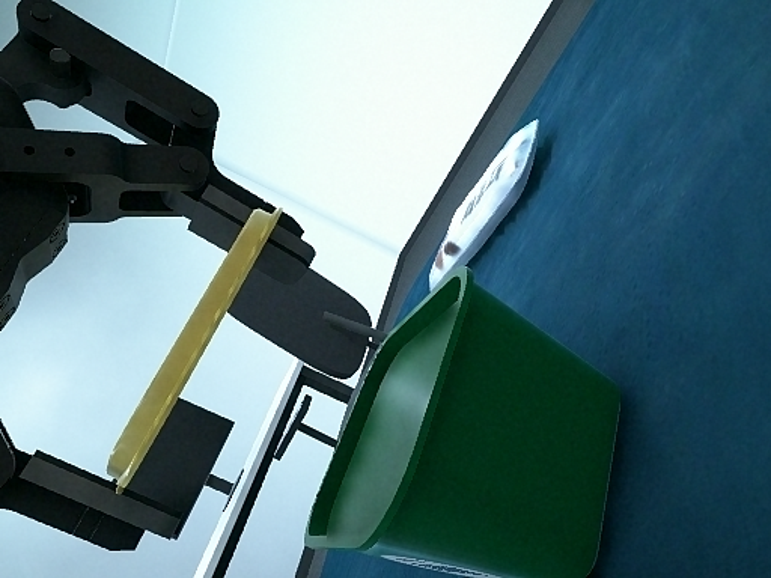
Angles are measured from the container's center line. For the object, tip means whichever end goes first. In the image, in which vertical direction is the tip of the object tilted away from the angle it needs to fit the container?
Down
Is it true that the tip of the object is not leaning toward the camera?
Yes
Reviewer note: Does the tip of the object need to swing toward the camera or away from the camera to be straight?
The tip needs to swing 7.2° toward the camera.
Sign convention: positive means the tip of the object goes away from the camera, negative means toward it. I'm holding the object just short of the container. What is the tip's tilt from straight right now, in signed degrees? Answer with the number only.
7.2
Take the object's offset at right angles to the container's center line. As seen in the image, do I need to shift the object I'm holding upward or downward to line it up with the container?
upward
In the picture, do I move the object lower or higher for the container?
Move it higher in the picture.
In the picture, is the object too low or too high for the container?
It's too low in the picture.
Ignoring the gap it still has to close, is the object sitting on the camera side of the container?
No
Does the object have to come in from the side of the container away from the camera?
Yes
